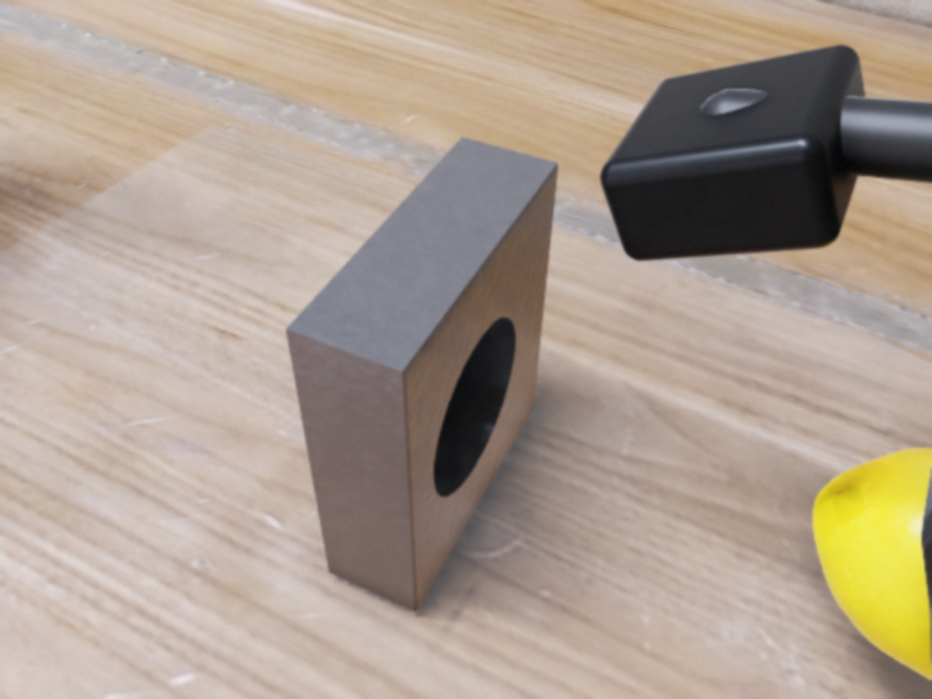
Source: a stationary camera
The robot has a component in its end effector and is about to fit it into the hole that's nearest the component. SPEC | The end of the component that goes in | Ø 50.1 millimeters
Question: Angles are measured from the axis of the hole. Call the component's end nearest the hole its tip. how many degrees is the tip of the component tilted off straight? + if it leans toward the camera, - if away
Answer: +8°
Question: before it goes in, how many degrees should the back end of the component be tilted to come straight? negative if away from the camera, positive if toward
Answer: +8°
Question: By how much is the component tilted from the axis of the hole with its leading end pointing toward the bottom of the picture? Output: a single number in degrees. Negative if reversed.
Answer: -7
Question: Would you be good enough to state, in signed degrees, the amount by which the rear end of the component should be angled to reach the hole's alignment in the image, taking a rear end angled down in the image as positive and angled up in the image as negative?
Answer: -7°
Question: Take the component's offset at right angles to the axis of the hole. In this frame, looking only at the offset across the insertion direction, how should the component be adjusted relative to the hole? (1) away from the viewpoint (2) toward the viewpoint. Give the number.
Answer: 2
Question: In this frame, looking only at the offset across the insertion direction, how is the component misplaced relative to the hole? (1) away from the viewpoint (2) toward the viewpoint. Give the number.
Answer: 1
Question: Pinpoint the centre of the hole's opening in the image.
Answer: (477,407)
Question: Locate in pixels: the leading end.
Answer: (817,496)
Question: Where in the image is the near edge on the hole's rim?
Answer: (450,399)
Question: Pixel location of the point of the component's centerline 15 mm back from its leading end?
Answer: (873,524)
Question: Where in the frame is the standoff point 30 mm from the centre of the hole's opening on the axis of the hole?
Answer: (579,445)
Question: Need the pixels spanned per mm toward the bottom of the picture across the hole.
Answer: 3.6
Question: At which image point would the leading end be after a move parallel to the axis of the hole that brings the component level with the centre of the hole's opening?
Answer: (497,381)
